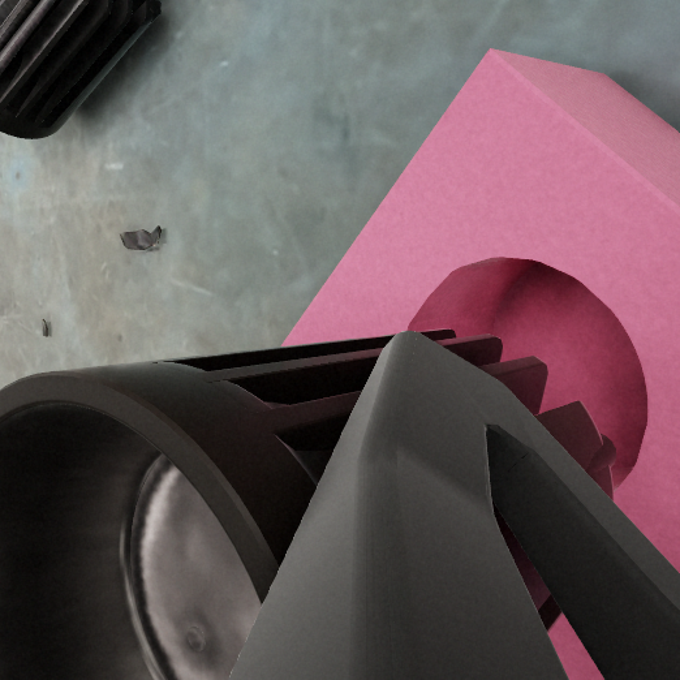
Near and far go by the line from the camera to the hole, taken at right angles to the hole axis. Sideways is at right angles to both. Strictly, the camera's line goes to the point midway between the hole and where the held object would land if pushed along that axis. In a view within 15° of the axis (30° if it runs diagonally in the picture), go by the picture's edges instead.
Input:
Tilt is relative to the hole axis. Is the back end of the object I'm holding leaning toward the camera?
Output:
Yes.
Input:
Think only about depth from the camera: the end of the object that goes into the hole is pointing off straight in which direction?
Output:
Away from the camera
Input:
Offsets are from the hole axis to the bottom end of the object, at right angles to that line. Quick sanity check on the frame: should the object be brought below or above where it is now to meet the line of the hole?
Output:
Above
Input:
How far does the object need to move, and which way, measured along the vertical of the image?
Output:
9.2 mm toward the top
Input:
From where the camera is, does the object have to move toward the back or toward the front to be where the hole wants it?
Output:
back
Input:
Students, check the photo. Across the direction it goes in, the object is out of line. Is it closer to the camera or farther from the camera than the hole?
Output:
Closer
